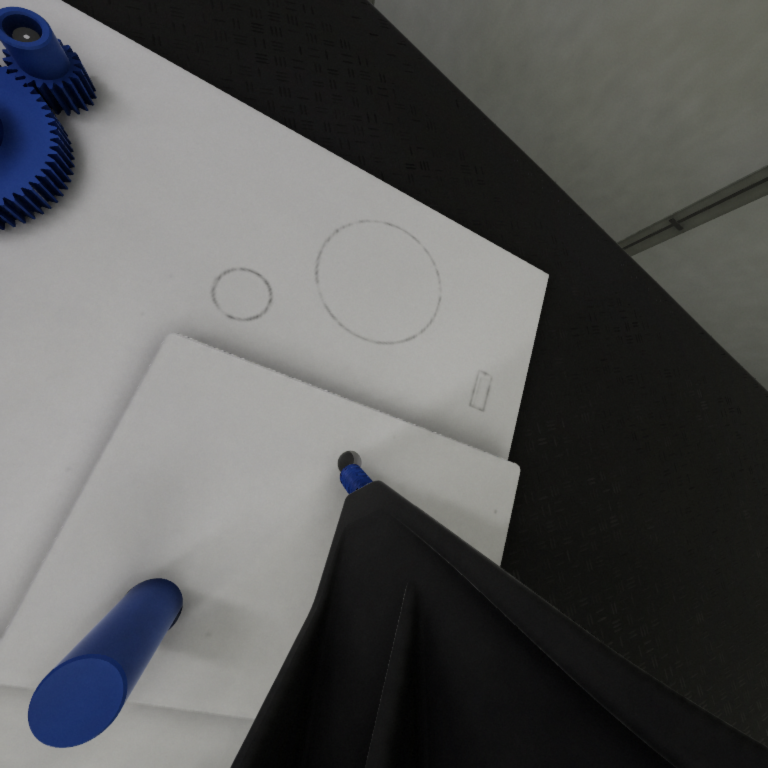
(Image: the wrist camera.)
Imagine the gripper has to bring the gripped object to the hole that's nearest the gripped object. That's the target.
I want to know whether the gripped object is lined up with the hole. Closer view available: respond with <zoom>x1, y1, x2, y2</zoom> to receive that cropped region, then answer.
<zoom>290, 420, 390, 520</zoom>
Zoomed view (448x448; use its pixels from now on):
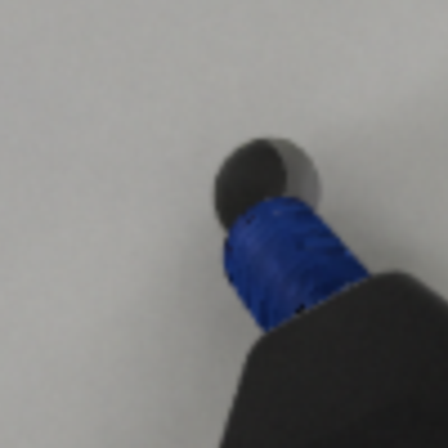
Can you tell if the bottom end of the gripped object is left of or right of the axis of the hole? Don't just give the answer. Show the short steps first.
Leading end at [272, 245], hole at [268, 192]
Gap along the axis ≈ 11.6 mm
Pushed straight in, it lands at [244, 229]
Its miss has a component of 22.7 px left
Scale that way ≈ 11.77 px/mm
Offset = 22.7 / 11.77 = 1.9 mm
Answer: left
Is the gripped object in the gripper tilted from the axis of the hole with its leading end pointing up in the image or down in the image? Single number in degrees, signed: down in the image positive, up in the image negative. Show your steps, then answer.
Leading end at [272, 245]
10 mm back along its center line: [316, 302]
If it were straight, that would be at [300, 262]
The difference has a component of 42.6 px down in the image
At about 14.89 px/mm, that's 42.6 / 14.89 = 2.9 mm
Its tail end leans asin(2.9 / 10) = 17° that way, so its leading end points up in the image
Answer: -17
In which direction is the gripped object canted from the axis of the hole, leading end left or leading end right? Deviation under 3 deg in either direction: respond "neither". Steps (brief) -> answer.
Leading end at [272, 245]
10 mm back along its center line: [316, 302]
If it were straight, that would be at [300, 262]
The difference has a component of 17.5 px right
At about 14.07 px/mm, that's 17.5 / 14.07 = 1.2 mm
Its tail end leans asin(1.2 / 10) = 7° that way, so its leading end points left
Answer: left
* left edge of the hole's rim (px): [214, 193]
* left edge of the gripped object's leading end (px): [219, 250]
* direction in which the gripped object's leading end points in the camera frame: [-0.40, -0.14, 0.91]
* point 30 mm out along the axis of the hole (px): [358, 229]
